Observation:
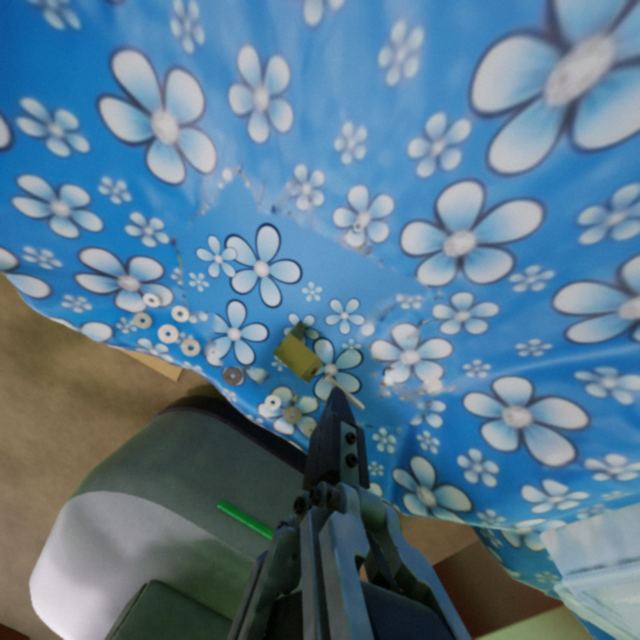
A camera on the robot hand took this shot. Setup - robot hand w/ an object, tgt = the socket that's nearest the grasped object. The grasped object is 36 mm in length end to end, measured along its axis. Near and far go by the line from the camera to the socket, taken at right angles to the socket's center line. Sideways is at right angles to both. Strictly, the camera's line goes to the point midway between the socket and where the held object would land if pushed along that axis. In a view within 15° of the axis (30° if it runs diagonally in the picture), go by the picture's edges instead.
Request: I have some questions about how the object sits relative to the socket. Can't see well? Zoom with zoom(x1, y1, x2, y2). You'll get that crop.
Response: zoom(280, 330, 380, 430)
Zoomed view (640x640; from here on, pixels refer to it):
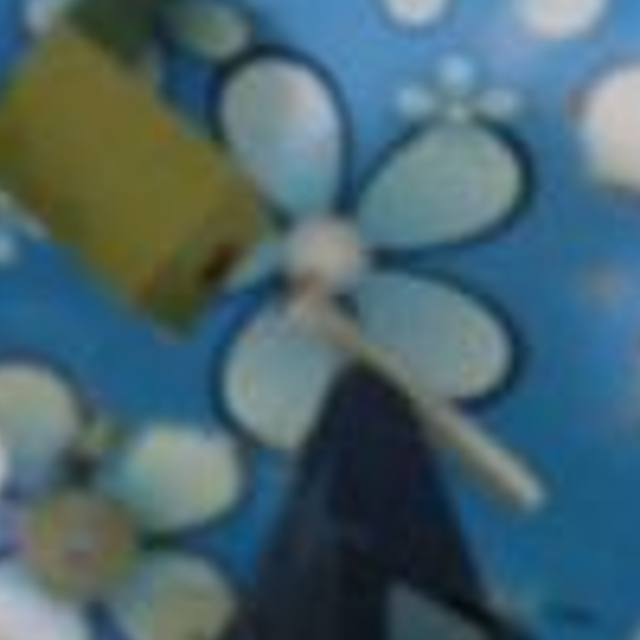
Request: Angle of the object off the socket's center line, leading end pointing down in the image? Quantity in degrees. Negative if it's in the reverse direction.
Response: 0
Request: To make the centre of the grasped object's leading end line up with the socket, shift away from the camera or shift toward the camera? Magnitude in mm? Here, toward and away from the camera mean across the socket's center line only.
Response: Hard to tell from this view: somewhere between 8 mm toward and 3 mm away. A closer look or another angle would help.
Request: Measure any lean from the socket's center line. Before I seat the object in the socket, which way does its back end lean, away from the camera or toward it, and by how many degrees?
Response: Away from the camera, by 16 degrees.
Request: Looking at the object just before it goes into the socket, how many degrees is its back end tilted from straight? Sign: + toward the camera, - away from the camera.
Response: -16°
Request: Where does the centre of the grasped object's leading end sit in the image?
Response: (287, 289)
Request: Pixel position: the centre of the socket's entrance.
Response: (225, 256)
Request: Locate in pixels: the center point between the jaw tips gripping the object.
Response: (370, 355)
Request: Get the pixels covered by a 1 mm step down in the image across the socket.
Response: 8.8
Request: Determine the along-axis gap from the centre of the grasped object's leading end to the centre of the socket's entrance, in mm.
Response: 7 mm
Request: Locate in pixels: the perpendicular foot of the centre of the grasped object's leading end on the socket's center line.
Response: (272, 296)
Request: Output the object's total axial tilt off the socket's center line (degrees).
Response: 16°
